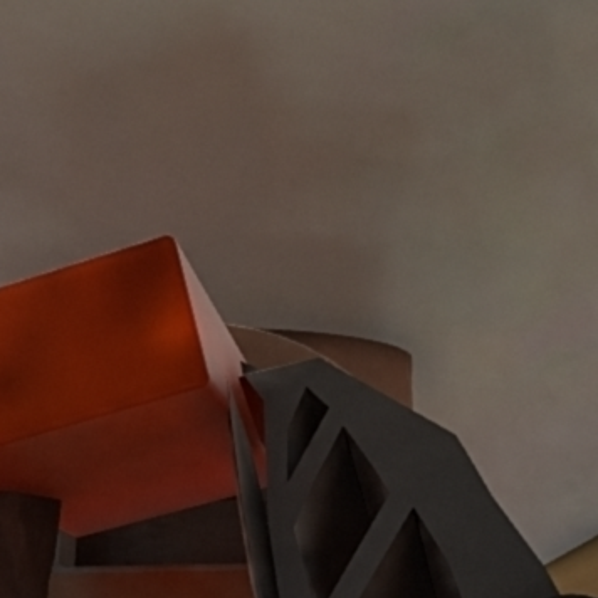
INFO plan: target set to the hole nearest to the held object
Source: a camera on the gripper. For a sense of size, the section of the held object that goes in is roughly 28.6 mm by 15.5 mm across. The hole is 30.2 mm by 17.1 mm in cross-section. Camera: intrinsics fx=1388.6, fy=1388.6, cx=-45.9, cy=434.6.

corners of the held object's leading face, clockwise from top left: (53, 432), (256, 376), (285, 487), (76, 539)
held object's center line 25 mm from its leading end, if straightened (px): (145, 348)
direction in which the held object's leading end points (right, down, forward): [0.33, 0.20, 0.92]
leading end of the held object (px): (165, 458)
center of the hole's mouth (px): (174, 509)
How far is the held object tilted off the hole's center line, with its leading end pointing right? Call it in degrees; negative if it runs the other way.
8
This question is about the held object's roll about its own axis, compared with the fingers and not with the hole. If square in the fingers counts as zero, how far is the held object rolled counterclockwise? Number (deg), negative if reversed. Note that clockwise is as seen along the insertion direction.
3
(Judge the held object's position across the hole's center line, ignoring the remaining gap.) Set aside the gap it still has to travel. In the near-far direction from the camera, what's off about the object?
It's too far from the camera.
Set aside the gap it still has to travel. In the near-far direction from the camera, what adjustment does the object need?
Move it nearer the camera.
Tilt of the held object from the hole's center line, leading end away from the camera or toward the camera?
away
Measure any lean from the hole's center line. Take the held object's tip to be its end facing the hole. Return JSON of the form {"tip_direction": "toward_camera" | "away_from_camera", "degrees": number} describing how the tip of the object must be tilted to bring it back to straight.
{"tip_direction": "toward_camera", "degrees": 20}
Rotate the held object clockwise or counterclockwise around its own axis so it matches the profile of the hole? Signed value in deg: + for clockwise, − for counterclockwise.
12
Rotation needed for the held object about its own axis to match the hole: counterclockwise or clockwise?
clockwise
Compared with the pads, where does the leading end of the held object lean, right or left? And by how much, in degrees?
1 deg left
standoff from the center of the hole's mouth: 0.0037 m
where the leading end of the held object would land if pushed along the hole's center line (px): (168, 472)
